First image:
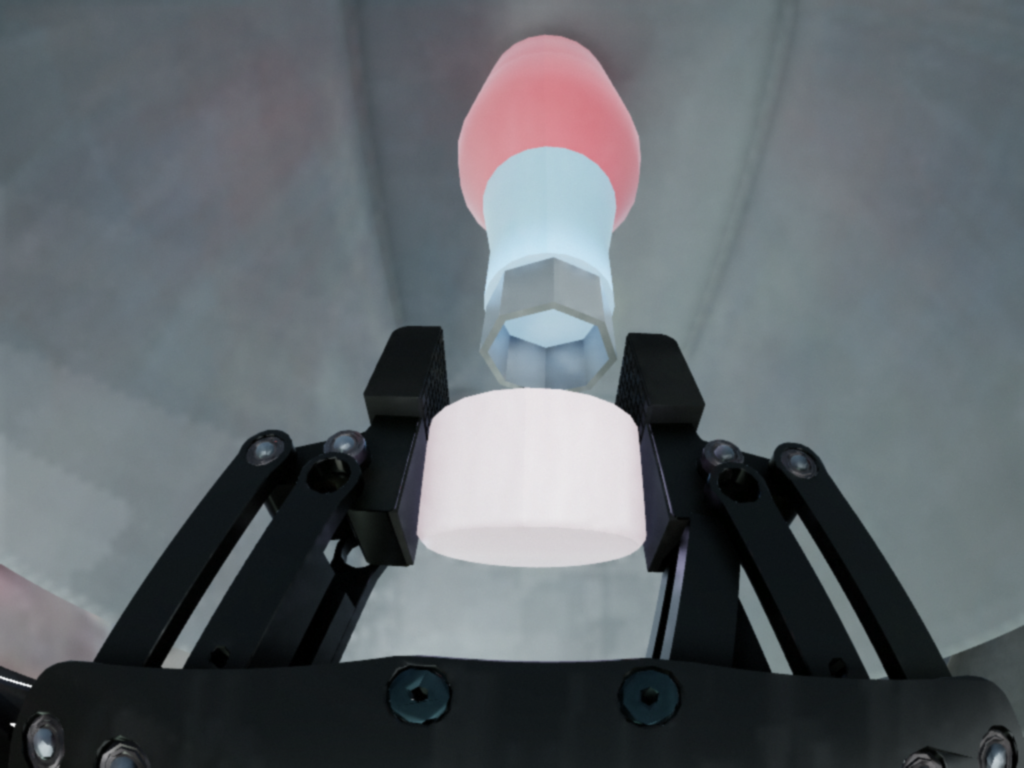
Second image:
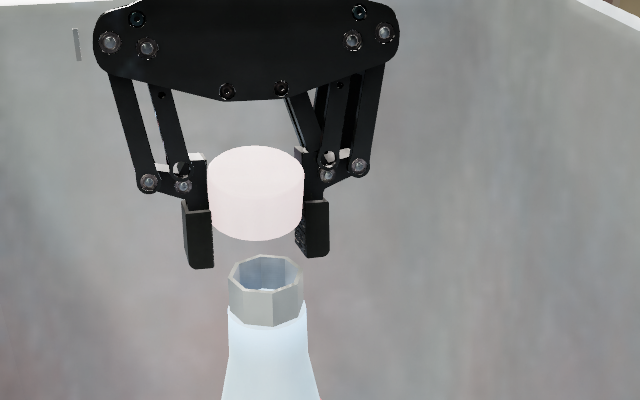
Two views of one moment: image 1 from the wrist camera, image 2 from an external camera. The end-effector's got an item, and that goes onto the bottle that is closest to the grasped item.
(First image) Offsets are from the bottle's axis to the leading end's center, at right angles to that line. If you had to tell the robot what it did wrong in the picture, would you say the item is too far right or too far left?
I'd say it's too far left.

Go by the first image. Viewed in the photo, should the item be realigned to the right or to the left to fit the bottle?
Right

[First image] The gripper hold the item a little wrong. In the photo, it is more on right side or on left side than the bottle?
Left side

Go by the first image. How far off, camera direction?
3.9 mm too close to the camera.

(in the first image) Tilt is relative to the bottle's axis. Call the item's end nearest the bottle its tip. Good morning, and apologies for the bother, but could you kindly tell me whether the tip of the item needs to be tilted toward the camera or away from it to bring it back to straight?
Away

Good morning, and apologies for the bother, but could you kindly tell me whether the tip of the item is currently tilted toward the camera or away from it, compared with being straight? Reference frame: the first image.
Toward

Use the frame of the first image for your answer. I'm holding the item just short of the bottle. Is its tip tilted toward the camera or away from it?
Toward the camera.
